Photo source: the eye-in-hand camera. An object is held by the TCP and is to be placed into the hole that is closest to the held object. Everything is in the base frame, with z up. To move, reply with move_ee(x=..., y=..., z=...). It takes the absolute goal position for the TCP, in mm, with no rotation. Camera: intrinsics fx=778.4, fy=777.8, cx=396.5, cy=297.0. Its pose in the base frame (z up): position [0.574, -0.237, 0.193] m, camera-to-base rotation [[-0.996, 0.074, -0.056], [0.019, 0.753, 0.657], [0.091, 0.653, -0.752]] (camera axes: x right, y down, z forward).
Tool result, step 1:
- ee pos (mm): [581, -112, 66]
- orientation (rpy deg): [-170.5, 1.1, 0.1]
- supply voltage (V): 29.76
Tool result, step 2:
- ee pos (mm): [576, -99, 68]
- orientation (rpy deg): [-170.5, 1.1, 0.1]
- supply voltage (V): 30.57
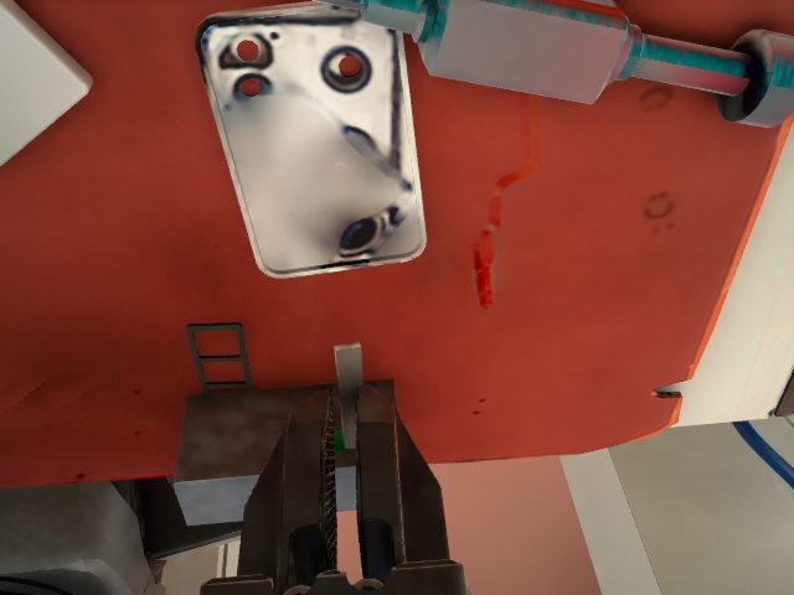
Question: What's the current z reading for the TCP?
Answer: 68 mm
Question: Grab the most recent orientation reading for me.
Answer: [-170.5, 1.1, 0.1]
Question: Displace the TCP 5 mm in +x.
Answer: move_ee(x=581, y=-99, z=68)
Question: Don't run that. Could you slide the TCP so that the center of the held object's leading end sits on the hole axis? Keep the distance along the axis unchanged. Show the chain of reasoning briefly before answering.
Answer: Now at [576, -99, 68]
Move by [4, 0, -5]
x: 576 + 4 = 580
y: -99 + 0 = -99
z: 68 - 5 = 63
=> move_ee(x=580, y=-99, z=63)
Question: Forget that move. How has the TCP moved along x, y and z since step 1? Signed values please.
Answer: [-5, 13, 2]
